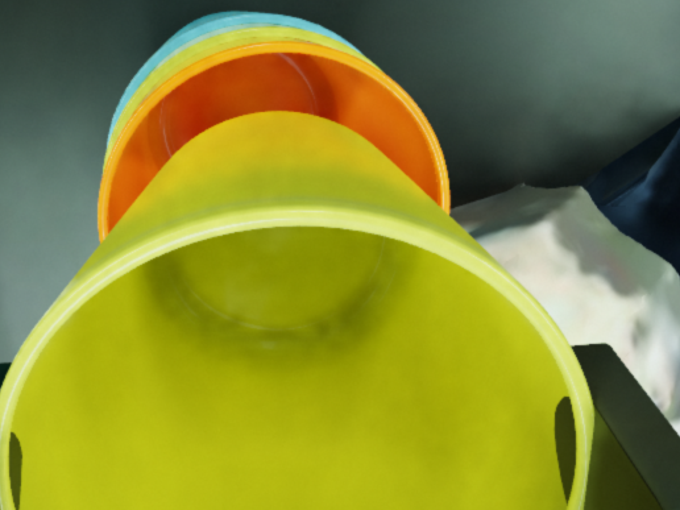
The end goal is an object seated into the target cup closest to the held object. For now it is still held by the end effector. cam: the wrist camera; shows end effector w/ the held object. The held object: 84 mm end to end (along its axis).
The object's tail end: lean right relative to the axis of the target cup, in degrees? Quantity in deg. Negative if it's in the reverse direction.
-6

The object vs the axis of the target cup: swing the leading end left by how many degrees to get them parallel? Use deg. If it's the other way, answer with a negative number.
6

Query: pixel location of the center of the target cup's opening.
[278, 221]

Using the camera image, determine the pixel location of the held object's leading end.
[277, 235]

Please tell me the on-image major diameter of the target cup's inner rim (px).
337 px

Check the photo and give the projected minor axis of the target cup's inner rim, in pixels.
310 px

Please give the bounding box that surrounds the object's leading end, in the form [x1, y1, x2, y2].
[153, 116, 398, 342]

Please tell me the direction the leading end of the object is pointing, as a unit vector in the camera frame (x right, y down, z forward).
[-0.02, -0.41, 0.91]

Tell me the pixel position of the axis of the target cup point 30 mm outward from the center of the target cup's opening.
[298, 277]

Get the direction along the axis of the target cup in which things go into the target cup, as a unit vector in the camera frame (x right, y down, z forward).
[-0.12, -0.38, 0.91]

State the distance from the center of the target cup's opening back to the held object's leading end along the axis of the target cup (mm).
7.2 mm

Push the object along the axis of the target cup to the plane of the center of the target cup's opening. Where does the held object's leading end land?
[272, 223]
